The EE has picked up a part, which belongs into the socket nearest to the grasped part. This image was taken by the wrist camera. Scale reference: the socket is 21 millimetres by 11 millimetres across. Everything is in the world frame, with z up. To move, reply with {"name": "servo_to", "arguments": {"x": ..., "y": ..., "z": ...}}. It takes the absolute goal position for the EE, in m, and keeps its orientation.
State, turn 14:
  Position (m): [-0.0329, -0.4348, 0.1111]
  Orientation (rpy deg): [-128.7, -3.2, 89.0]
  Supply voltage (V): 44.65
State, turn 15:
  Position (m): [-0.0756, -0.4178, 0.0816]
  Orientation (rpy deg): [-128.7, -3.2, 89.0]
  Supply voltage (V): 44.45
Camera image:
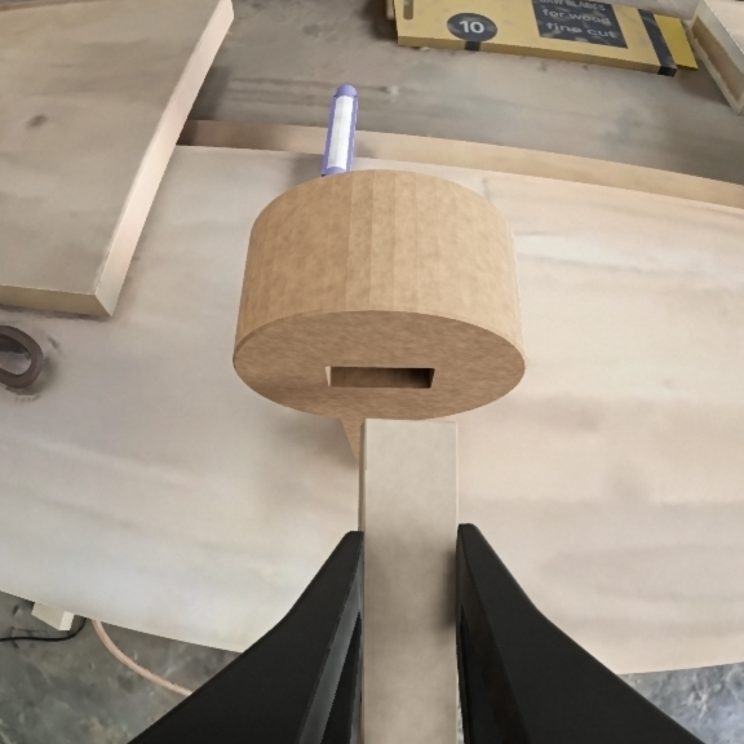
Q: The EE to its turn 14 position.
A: {"name": "servo_to", "arguments": {"x": -0.0329, "y": -0.4348, "z": 0.1111}}
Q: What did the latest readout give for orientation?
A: [-128.7, -3.2, 89.0]
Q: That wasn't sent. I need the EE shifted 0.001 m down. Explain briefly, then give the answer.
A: Now at [-0.0756, -0.4178, 0.0816]
Move by [0.0000, 0.0000, -0.0010]
x: -0.0756 + 0.0000 = -0.0756
y: -0.4178 + 0.0000 = -0.4178
z: 0.0816 - 0.0010 = 0.0806
Answer: {"name": "servo_to", "arguments": {"x": -0.0756, "y": -0.4178, "z": 0.0806}}
